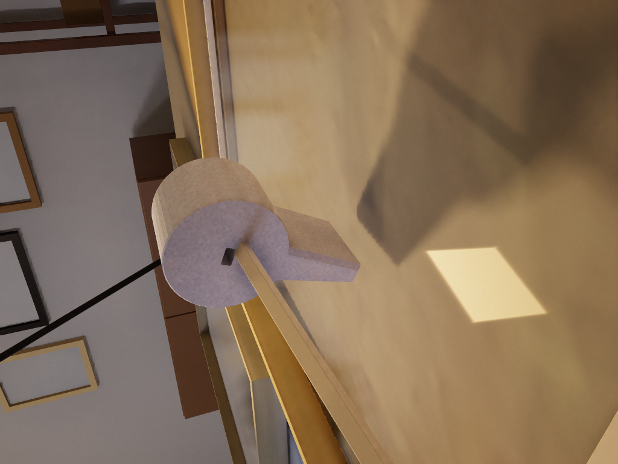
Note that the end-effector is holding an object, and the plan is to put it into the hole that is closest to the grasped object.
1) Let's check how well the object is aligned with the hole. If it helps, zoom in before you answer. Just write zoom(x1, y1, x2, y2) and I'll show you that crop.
zoom(190, 200, 290, 300)
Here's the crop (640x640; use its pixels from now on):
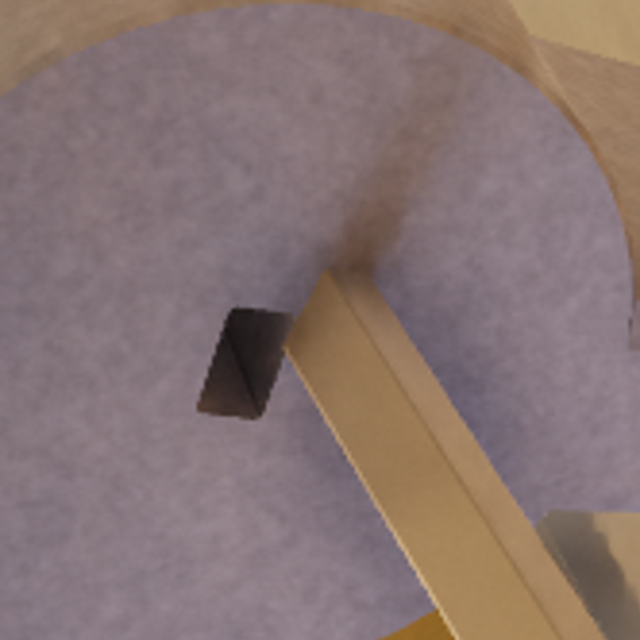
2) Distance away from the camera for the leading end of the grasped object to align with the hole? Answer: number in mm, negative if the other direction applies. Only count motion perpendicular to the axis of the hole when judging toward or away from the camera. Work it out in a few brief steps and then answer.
Leading end at [327, 313], hole at [246, 363]
Gap along the axis ≈ 0.5 mm
Pushed straight in, it lands at [325, 309]
Its miss has a component of 20.3 px nearer to the camera
Scale that way ≈ 14.19 px/mm
Offset = 20.3 / 14.19 = 1.4 mm
So: 1.4
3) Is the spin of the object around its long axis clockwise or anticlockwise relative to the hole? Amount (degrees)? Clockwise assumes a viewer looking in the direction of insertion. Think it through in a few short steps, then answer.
Across its leading end, its midline runs from [304, 356] to [350, 270]
Matched to the hole, that would run from [311, 357] to [342, 269]
So it's rolled about 10° clockwise
So: clockwise, 10°
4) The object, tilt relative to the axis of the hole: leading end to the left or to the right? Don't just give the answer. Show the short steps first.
Leading end at [327, 313]
20 mm back along its center line: [456, 511]
If it were straight, that would be at [416, 517]
The difference has a component of 39.2 px to the right
At about 19.19 px/mm, that's 39.2 / 19.19 = 2.0 mm
Its tail end leans asin(2.0 / 20) = 6° that way, so its leading end points to the left
So: left
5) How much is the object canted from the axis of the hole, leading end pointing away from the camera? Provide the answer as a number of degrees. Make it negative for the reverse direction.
-2
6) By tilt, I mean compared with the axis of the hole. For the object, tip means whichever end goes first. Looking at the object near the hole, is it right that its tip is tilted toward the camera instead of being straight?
Yes
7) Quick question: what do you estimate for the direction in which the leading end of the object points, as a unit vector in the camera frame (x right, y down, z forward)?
[-0.44, -0.50, 0.75]
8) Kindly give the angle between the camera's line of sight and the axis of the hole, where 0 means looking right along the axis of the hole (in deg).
36°
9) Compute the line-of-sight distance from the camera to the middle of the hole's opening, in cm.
19.4 cm
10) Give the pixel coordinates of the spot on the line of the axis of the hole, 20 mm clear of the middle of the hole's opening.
[328, 571]
